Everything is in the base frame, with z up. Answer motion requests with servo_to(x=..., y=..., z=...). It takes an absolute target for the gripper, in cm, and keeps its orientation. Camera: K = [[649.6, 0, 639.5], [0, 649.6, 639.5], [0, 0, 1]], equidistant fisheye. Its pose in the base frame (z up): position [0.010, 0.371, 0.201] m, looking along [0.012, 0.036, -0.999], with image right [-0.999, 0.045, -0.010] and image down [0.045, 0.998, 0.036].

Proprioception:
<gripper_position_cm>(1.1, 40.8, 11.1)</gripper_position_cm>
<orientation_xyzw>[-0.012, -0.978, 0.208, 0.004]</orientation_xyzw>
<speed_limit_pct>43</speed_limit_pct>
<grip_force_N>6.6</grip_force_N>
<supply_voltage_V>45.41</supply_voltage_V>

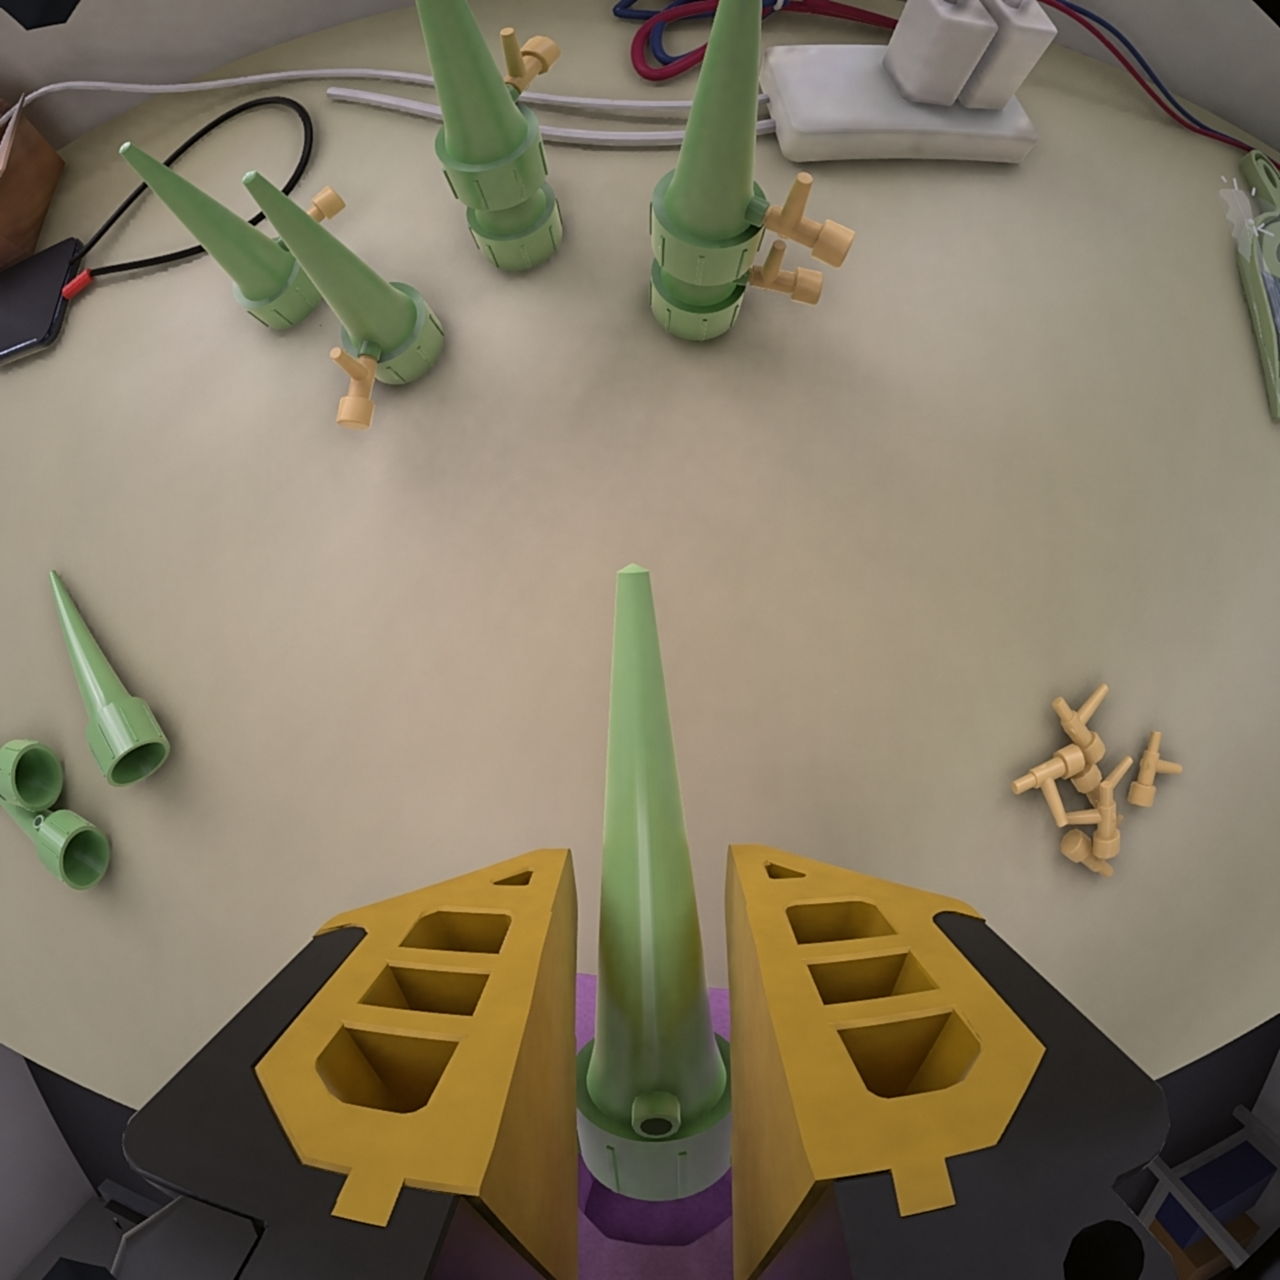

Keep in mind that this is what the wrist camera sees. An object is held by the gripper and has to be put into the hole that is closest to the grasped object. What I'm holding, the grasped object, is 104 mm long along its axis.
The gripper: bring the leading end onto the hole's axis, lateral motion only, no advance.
servo_to(x=1.1, y=40.9, z=11.4)
